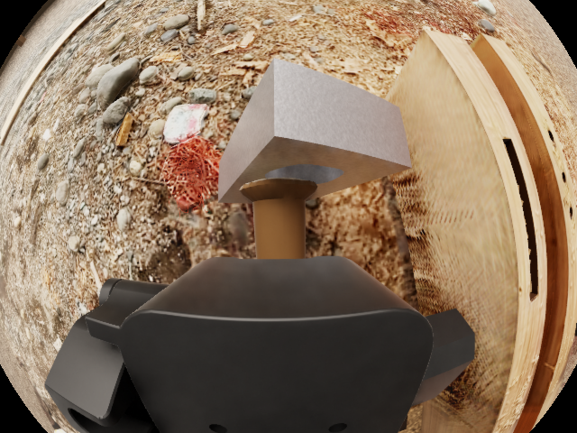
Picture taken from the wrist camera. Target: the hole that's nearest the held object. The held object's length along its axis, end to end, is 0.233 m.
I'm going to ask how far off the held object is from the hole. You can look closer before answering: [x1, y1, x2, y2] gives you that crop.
[180, 110, 370, 300]
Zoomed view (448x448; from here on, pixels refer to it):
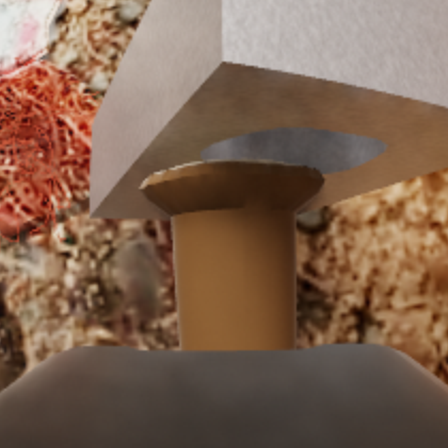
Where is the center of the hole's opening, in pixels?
(293, 156)
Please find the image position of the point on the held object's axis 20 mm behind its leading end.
(234, 234)
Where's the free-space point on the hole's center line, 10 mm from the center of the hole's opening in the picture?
(295, 189)
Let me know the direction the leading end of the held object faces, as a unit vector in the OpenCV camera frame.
[-0.04, -1.00, 0.04]
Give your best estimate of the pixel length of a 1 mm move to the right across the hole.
3.4
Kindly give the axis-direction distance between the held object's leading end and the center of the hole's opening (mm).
2.7
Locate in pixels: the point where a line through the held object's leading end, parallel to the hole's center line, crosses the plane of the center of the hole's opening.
(231, 157)
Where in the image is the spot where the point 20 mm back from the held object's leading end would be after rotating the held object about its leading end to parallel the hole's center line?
(233, 234)
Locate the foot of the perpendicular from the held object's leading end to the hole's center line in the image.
(294, 165)
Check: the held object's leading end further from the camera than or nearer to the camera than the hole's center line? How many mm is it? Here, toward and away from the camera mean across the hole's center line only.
Unclear from this view: somewhere between 7.0 mm nearer and 3.0 mm further. A closer look or another angle would help.
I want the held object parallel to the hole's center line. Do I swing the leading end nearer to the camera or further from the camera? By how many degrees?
3.1° further
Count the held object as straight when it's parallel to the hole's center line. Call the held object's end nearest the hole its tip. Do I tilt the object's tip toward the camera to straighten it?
No.
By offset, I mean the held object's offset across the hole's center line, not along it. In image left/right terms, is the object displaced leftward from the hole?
Yes
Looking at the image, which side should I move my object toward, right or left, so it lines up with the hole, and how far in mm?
Right, 18.3 mm
